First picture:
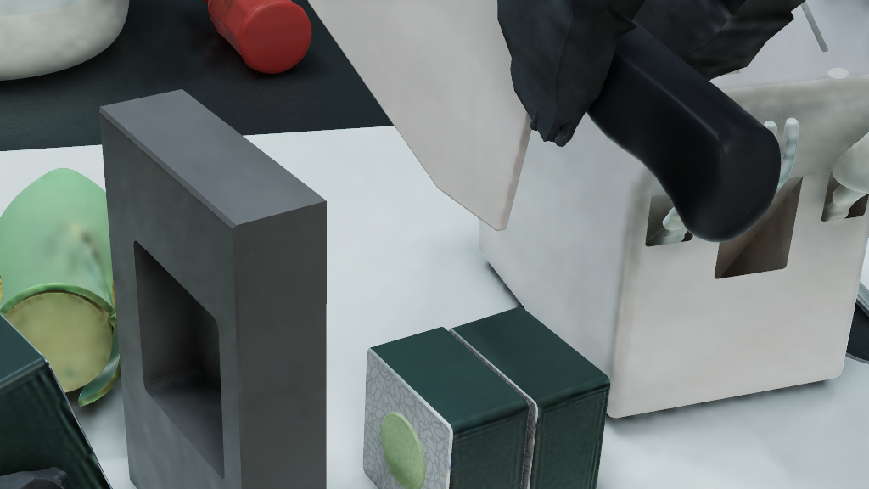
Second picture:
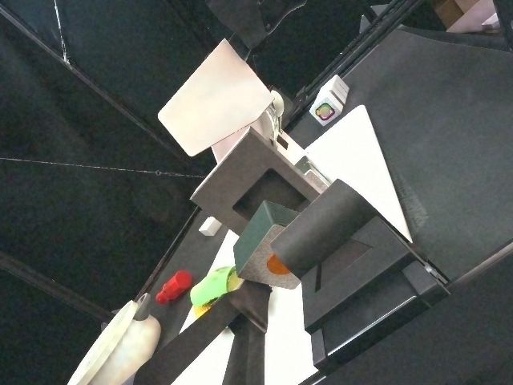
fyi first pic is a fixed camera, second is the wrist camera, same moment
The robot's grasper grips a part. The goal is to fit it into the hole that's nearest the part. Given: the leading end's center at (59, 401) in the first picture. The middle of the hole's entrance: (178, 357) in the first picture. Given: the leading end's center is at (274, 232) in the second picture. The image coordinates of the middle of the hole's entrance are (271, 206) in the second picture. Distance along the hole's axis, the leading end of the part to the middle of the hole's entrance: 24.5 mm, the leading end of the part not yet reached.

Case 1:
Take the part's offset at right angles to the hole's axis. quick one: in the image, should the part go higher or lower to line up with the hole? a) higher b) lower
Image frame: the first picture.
a

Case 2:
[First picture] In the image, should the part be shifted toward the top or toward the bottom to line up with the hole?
Toward the top

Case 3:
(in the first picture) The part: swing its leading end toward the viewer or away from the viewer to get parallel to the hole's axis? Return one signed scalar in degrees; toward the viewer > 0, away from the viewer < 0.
-8.3

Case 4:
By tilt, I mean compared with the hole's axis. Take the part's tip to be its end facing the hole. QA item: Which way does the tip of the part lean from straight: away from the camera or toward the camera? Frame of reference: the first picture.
The tip leans 8.3° toward the camera.

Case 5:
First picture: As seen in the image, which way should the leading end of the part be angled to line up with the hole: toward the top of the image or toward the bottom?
bottom

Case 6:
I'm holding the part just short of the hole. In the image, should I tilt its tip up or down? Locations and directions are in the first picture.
Down

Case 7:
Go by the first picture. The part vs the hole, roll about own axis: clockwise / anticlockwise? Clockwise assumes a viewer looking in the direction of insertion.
anticlockwise

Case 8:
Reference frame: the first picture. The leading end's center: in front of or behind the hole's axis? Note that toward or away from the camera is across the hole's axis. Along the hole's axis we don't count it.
behind

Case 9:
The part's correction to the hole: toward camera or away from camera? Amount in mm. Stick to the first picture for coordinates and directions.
Toward camera, 4.8 mm.

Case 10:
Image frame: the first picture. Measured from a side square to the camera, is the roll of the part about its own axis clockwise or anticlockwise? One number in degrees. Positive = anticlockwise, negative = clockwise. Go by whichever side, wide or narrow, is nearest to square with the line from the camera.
-26.3
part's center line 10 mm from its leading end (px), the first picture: (13, 427)
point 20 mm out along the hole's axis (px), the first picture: (85, 387)
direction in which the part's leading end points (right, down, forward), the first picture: [0.79, -0.48, 0.38]
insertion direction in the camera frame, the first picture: [0.82, -0.25, 0.51]
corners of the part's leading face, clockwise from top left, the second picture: (263, 197), (317, 218), (282, 261), (231, 247)
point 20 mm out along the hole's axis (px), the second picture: (273, 221)
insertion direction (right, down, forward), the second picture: [0.02, -0.39, 0.92]
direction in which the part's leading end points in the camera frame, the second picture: [-0.19, -0.52, 0.83]
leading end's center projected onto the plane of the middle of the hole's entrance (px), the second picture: (272, 212)
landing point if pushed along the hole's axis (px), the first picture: (172, 365)

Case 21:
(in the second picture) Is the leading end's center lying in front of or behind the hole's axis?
behind
